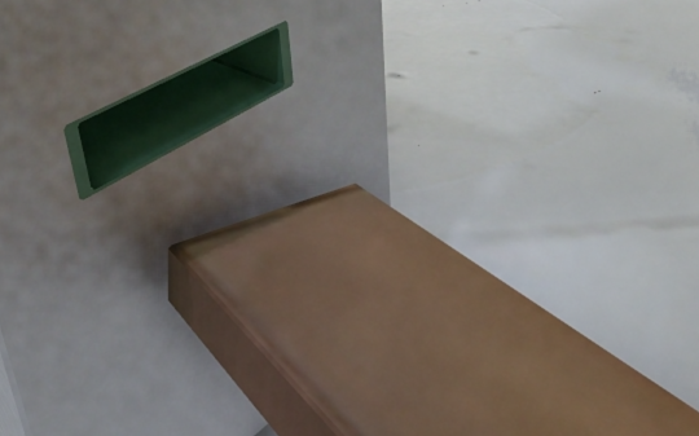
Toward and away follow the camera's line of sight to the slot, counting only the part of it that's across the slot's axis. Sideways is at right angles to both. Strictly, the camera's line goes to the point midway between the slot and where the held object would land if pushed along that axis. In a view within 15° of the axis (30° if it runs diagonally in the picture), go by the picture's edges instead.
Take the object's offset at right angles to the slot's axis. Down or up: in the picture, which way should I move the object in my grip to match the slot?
up

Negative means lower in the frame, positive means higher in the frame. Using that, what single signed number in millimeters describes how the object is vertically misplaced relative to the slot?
-11.6 mm

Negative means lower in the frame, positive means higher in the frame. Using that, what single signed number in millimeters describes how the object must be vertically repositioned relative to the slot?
+11.6 mm

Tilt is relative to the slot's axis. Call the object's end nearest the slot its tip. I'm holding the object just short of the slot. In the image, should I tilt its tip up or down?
Down

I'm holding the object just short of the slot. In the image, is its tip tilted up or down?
Up

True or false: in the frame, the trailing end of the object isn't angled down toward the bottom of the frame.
False

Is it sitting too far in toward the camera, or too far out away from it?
Too far out away from it

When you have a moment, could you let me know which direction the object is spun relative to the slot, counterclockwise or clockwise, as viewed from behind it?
Clockwise

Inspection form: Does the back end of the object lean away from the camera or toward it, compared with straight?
The back end leans 7.1° toward the camera.

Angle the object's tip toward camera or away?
toward
